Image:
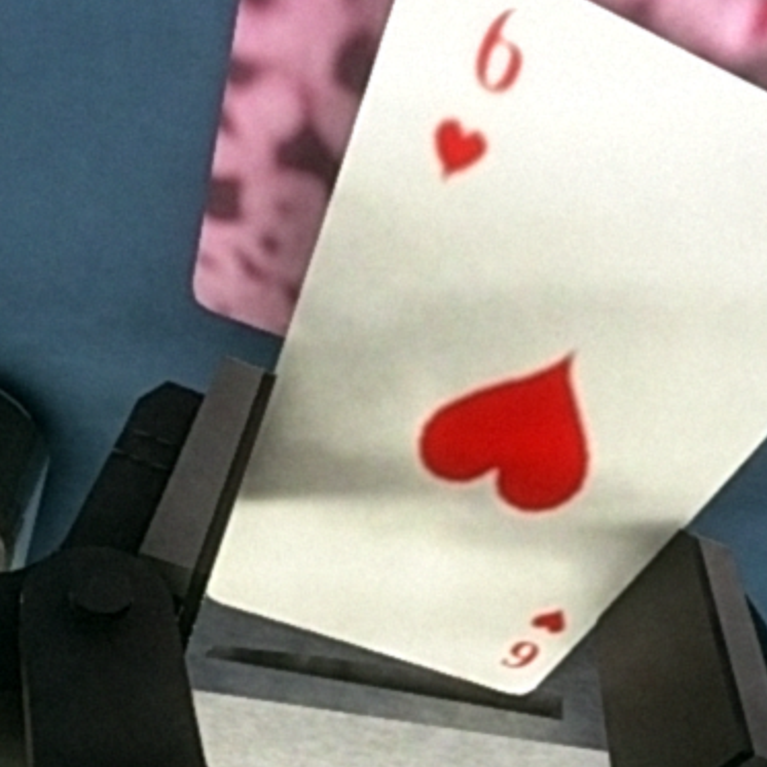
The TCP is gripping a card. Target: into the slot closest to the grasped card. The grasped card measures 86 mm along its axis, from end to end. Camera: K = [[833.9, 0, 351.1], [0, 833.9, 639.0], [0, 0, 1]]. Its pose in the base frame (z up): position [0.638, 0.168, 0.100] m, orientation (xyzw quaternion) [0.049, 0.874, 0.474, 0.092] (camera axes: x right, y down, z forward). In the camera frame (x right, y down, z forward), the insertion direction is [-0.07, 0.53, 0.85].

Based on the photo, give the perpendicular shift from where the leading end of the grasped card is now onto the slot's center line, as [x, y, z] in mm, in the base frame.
[-3.1, 0.7, 0.9]

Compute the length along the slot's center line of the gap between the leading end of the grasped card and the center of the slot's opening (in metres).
0.0065 m

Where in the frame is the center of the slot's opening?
x=384, y=675

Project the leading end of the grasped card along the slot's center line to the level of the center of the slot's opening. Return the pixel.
x=366, y=668

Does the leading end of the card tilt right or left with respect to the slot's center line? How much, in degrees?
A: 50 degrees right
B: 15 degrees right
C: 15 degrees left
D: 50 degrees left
C

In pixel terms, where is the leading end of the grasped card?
x=369, y=648

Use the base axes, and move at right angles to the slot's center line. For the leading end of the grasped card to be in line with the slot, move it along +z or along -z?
+z

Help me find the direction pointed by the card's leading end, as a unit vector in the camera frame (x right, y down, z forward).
[-0.34, 0.60, 0.73]

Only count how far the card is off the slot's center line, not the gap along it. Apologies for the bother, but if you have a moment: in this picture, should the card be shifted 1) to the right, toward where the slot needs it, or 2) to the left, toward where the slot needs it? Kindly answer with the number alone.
1

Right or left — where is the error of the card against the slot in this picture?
Left

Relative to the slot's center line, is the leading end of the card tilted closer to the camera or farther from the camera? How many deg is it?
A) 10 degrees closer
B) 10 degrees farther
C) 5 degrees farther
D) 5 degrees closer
A

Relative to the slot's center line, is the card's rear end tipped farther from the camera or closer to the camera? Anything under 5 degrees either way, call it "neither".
Farther
